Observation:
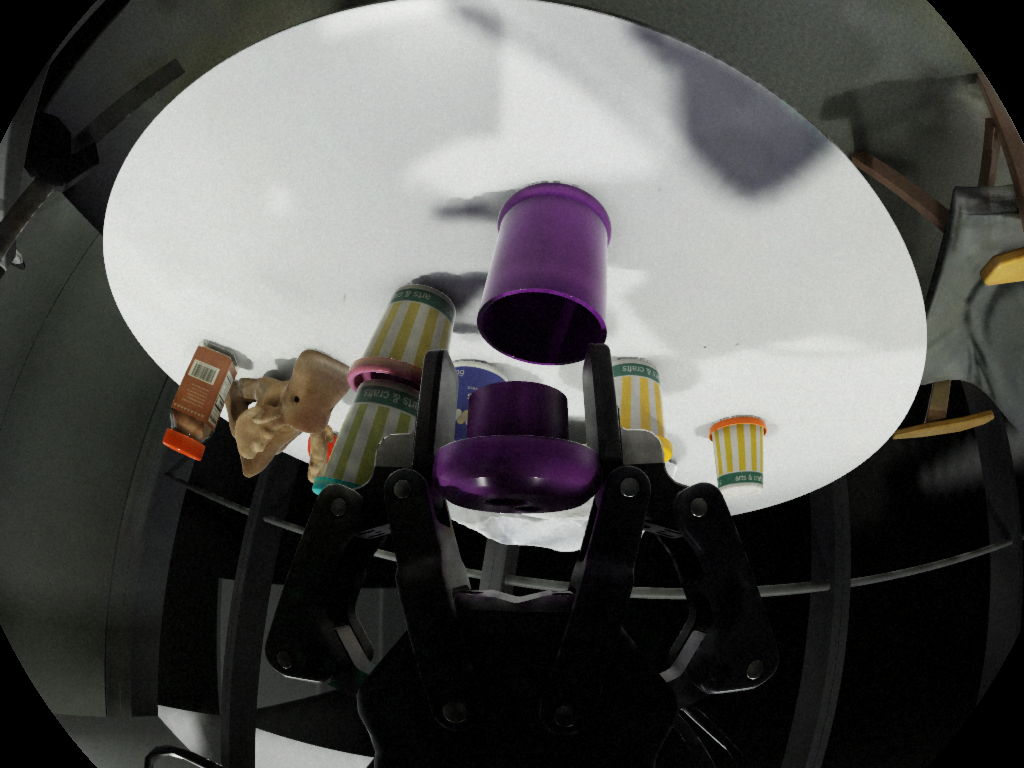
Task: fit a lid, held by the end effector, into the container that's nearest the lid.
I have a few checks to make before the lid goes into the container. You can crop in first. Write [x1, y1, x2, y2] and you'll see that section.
[340, 260, 640, 560]
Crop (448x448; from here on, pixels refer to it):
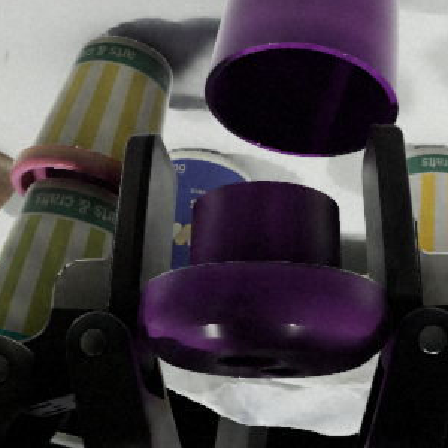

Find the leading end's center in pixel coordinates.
[266, 214]

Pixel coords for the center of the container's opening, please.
[300, 108]

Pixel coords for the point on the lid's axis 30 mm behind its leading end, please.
[263, 366]

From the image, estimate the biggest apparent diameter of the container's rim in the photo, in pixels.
180 px

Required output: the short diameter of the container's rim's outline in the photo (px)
102 px

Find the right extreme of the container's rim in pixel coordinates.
[389, 121]

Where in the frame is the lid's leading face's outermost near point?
[269, 180]

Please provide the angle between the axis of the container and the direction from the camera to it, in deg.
55°

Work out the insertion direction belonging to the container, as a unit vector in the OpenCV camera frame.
[0.15, -0.88, 0.45]

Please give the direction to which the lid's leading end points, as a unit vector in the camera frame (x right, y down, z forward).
[0.02, -0.89, 0.45]

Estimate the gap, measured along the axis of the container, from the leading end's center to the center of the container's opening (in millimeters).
26 mm

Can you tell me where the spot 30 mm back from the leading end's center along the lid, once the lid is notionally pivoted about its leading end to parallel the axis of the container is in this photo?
[242, 364]

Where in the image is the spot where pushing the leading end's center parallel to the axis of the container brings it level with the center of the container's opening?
[282, 106]

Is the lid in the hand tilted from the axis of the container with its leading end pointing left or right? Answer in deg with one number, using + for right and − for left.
-7

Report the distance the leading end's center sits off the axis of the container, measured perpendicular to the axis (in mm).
4 mm
